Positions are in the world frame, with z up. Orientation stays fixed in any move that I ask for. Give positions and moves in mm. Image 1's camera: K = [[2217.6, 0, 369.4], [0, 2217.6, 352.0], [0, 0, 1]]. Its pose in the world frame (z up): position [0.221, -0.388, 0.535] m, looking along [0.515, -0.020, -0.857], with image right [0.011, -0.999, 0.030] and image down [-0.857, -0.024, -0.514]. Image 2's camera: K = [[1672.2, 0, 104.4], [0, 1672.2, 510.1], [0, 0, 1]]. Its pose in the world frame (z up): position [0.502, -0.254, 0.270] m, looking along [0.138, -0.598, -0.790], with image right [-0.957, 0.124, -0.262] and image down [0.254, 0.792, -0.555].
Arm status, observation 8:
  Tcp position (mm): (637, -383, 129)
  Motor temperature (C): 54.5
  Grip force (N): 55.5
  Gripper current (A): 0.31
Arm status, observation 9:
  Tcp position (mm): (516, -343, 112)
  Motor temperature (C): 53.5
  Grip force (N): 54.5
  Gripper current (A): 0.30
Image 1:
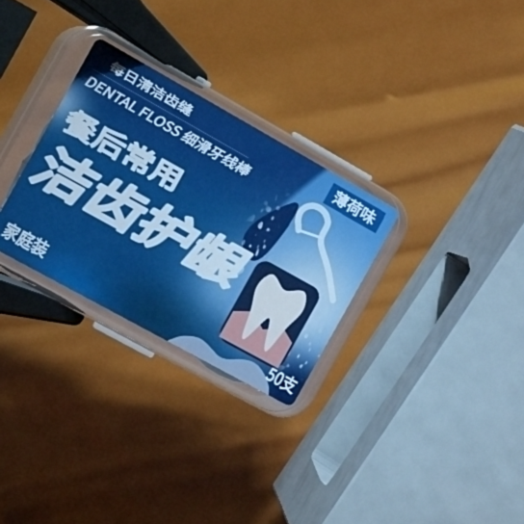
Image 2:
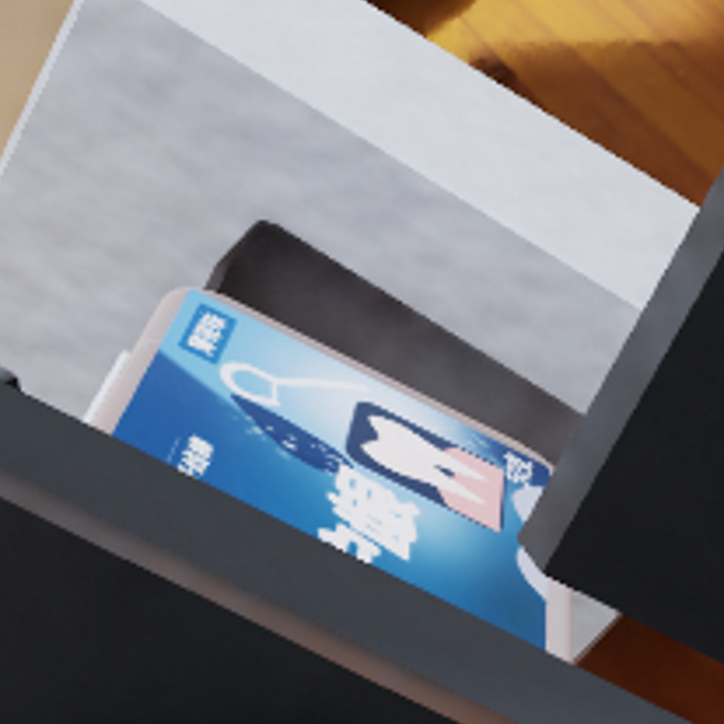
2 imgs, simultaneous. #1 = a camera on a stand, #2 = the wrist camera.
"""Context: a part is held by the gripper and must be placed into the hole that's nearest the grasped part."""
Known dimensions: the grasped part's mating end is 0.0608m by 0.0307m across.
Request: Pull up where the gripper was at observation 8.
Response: (637, -383, 129)
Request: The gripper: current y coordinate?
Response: -343 mm
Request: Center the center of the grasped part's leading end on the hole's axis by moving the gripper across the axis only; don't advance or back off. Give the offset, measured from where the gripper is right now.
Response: (-4, 3, -2)
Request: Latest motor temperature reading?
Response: 53.5 C
